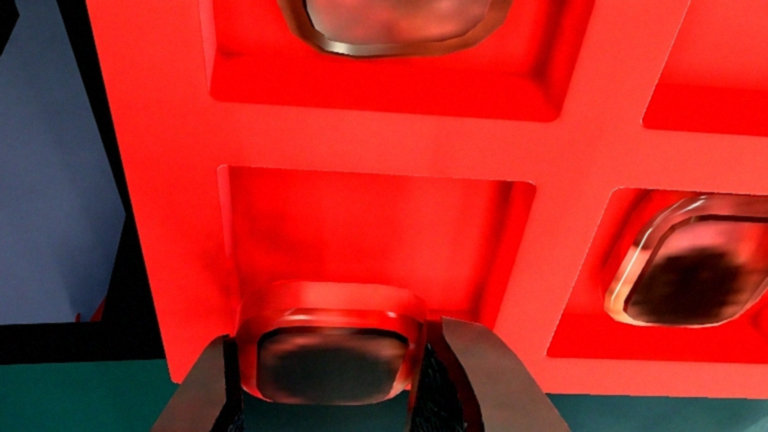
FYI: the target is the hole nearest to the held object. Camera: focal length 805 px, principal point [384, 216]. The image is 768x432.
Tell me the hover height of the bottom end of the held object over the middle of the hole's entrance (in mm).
6.1 mm

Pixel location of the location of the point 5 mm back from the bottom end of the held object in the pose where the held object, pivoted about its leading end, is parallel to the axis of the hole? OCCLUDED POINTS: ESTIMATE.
[329, 346]

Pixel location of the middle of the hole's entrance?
[370, 275]

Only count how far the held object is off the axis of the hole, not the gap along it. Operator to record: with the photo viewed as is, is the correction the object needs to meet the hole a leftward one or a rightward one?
Rightward

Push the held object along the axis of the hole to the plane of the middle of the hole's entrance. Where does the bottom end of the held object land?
[329, 296]

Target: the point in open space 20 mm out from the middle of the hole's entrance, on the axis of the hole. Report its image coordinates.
[373, 371]

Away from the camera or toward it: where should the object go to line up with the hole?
Toward it

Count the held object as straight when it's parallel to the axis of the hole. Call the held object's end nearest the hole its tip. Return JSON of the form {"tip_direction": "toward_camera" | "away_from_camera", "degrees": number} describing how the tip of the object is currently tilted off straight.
{"tip_direction": "toward_camera", "degrees": 9}

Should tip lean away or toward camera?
away

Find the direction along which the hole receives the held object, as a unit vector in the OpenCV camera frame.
[-0.04, -0.74, 0.67]
